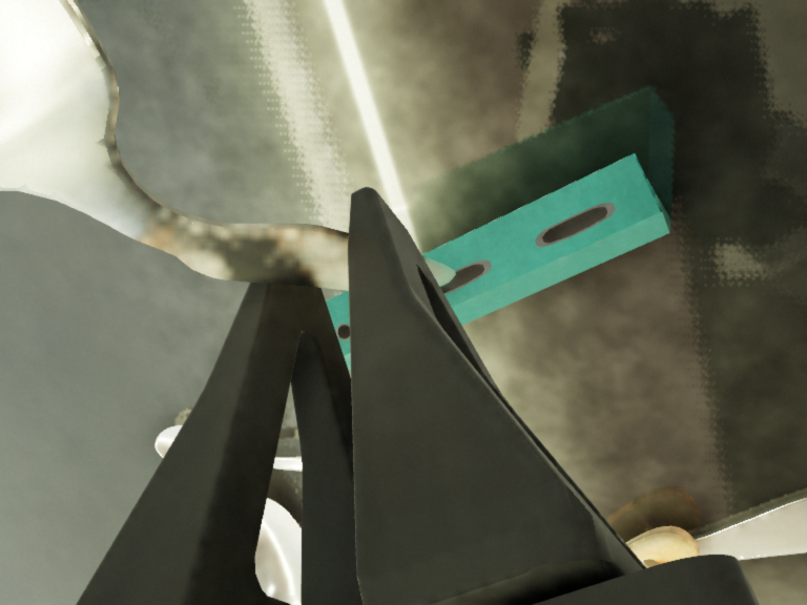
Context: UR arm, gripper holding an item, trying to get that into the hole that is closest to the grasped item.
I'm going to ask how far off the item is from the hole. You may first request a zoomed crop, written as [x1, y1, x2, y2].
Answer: [400, 230, 510, 340]
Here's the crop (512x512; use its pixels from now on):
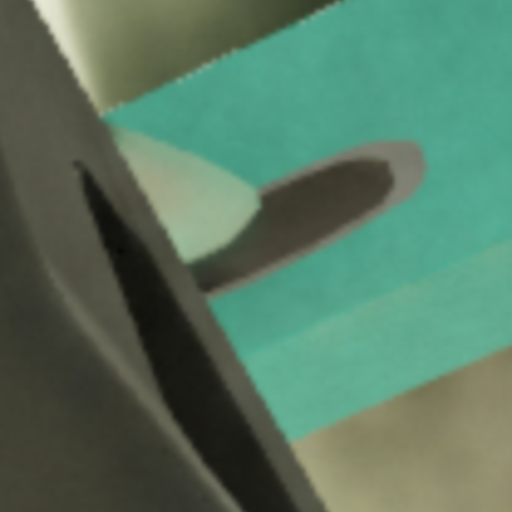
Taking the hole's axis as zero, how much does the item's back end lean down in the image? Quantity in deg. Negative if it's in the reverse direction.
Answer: 0
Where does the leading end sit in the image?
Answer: [181, 255]
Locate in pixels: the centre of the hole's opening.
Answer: [253, 236]
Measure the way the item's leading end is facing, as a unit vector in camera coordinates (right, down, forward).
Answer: [0.33, 0.05, 0.94]
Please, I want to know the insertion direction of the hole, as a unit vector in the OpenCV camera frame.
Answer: [0.34, 0.05, 0.94]
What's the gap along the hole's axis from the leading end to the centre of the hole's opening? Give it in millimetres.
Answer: 10 mm
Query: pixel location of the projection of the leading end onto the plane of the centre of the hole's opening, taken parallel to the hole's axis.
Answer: [240, 268]
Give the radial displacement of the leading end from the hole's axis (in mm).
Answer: 2 mm
